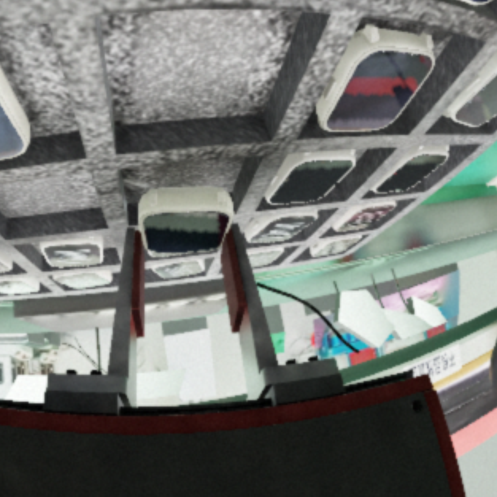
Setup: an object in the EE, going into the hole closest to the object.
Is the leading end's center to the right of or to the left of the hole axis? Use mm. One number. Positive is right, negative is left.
-3
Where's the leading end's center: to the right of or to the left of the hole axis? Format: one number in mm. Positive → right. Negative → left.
-3
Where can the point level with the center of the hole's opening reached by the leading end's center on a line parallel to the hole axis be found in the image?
[181, 195]
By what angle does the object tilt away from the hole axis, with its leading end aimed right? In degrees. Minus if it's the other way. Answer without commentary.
+5
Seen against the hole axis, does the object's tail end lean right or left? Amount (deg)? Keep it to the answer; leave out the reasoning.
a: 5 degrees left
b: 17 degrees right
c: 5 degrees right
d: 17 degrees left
a
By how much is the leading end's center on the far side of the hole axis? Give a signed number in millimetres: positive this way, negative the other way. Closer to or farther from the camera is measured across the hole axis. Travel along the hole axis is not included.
-1
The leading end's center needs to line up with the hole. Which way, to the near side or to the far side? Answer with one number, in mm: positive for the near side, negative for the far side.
-1
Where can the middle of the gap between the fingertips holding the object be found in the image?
[182, 245]
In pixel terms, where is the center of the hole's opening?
[187, 195]
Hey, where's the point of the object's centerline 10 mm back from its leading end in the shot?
[185, 230]
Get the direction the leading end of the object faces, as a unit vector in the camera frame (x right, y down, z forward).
[-0.03, -0.90, 0.44]
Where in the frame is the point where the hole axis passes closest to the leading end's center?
[189, 209]
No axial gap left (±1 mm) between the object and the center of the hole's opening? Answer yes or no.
no
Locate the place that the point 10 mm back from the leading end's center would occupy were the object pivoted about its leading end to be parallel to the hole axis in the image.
[187, 230]
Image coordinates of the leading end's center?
[183, 209]
